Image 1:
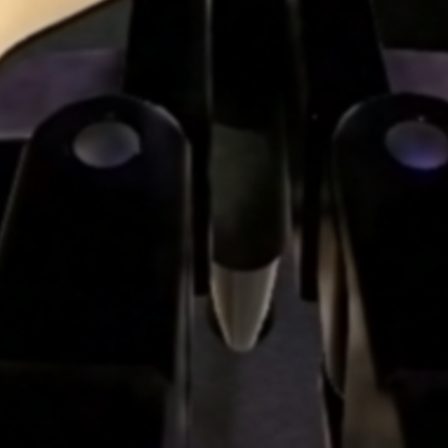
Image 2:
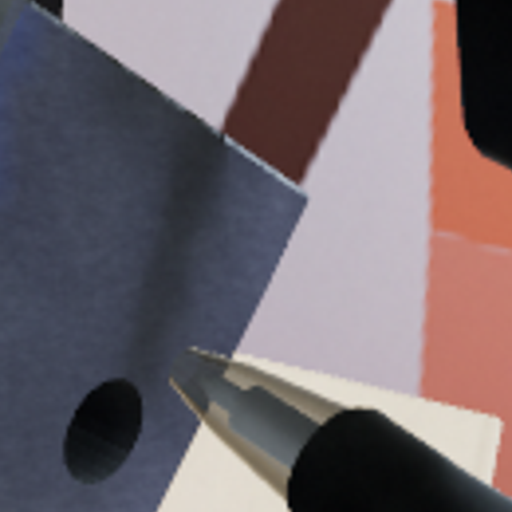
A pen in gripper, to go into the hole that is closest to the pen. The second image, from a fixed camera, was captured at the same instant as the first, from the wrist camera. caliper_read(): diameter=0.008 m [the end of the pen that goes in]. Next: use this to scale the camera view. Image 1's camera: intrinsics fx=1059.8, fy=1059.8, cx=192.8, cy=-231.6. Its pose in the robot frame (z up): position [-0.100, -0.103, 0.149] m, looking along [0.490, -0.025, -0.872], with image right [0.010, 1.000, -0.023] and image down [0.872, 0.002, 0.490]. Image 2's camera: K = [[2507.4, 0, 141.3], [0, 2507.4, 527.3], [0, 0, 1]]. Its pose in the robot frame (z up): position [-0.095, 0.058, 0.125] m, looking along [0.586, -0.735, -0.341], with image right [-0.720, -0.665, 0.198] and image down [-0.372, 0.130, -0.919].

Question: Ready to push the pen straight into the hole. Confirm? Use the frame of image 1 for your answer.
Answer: No. Swing the pen's rear end 8° to the near side, pivoting on its leading end. Move the pen 8.4 mm to the far side. Then guide it straight in.
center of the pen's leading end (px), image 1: [240, 339]
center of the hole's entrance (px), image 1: [240, 311]
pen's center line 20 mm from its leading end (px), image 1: [242, 218]
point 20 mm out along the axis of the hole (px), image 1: [242, 215]
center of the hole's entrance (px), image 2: [103, 431]
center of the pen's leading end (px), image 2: [184, 366]
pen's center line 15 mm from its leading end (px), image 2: [313, 452]
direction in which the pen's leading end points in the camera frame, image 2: [-0.69, -0.49, 0.54]
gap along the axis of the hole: 7.0 mm
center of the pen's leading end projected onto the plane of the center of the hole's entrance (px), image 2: [124, 339]
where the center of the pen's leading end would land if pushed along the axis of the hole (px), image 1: [240, 371]
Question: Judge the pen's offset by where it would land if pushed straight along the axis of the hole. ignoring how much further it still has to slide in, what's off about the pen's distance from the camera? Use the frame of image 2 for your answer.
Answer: it's too close
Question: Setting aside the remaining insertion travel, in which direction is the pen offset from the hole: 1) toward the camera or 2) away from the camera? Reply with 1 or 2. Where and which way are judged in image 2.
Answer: 1
